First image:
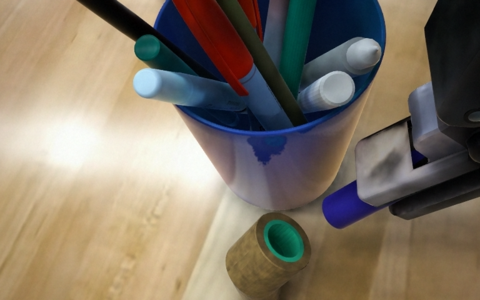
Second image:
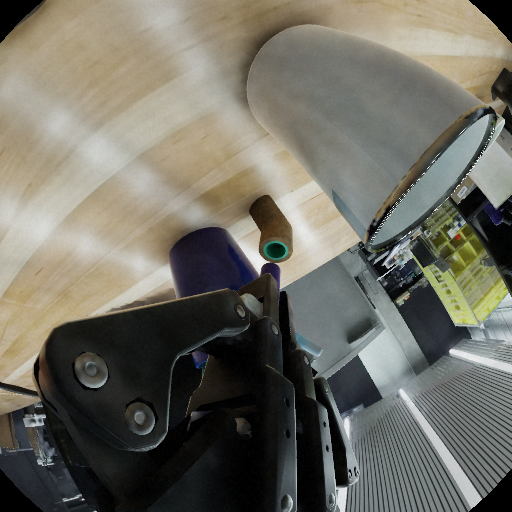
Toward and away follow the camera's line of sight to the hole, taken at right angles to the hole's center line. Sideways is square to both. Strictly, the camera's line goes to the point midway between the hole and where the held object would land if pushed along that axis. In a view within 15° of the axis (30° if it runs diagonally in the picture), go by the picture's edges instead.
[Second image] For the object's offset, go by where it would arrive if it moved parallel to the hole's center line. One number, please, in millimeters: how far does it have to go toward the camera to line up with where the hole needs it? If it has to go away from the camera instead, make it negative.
-5 mm
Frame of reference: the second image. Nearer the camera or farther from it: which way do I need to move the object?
Farther from it.
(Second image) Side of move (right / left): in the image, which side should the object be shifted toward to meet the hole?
Right
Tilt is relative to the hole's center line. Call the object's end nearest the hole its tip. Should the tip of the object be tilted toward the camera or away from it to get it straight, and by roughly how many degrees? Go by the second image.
Toward the camera, 10°
